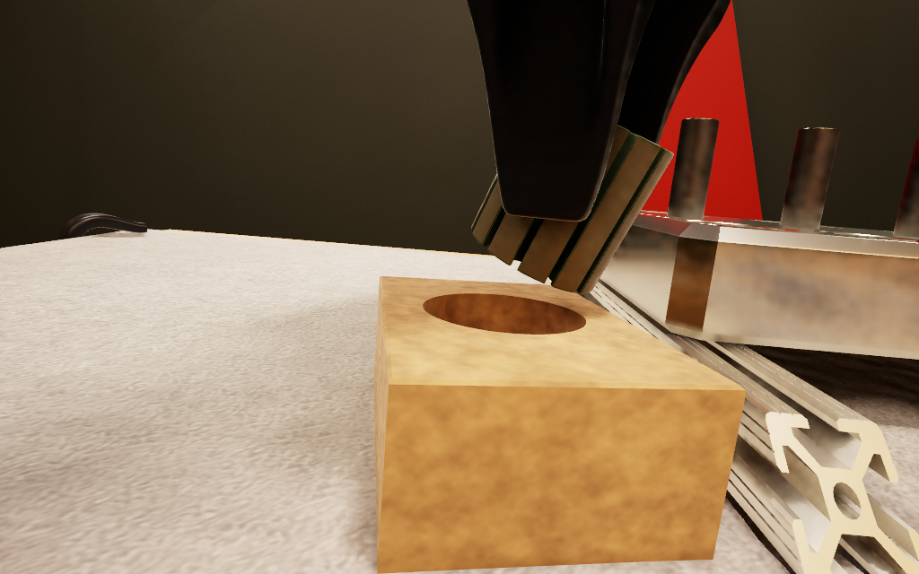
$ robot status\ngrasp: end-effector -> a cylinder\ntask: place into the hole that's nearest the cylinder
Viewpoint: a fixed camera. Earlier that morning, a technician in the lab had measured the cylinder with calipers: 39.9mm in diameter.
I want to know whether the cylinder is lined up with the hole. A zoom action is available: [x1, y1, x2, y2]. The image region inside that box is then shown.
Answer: [330, 110, 660, 440]
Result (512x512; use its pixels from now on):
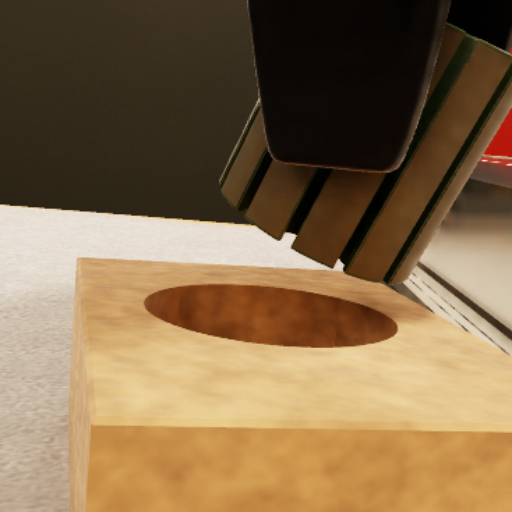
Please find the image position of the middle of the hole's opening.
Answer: [269, 311]
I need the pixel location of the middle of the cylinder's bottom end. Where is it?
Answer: [313, 227]
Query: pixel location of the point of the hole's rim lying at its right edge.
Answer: [397, 325]
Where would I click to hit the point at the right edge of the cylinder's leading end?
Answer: [407, 272]
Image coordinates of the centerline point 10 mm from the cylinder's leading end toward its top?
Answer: [338, 181]
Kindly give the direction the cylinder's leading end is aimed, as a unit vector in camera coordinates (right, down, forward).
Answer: [-0.41, 0.84, 0.36]
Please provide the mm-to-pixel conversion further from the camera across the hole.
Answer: 1.3
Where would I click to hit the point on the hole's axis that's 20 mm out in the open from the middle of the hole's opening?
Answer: [281, 199]
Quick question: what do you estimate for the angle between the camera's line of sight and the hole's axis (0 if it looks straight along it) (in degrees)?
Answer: 77°
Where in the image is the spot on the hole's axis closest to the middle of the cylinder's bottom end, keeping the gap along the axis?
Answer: [277, 233]
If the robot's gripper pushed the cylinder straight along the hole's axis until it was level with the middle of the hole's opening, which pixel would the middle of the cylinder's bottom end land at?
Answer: [305, 298]
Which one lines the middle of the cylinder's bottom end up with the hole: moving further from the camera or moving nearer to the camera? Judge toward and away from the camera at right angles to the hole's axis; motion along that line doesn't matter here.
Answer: Nearer
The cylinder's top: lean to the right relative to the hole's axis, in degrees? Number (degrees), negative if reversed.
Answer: 21
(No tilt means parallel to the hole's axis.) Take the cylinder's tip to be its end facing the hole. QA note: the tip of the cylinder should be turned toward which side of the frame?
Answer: Right
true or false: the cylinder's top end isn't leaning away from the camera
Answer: true
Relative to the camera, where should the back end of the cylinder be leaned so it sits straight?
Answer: Away from the camera
